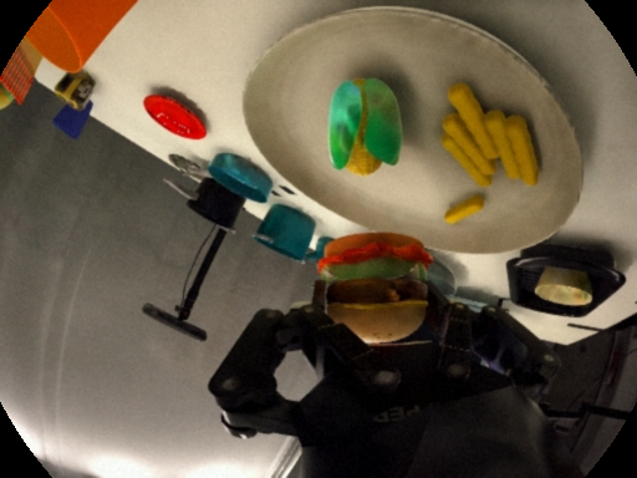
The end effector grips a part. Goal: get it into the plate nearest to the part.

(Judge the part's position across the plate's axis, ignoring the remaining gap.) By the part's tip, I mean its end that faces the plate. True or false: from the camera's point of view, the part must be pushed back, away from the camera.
False
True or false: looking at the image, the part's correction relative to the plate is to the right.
True
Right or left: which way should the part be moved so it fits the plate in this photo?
right
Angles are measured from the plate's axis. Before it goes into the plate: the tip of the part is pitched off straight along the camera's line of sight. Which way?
Away from the lens
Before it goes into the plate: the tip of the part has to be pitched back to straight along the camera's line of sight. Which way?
Toward the lens
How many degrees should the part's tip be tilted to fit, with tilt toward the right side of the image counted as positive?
22°
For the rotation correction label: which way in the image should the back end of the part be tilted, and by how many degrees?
Left, 22°
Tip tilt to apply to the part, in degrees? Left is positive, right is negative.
-22°
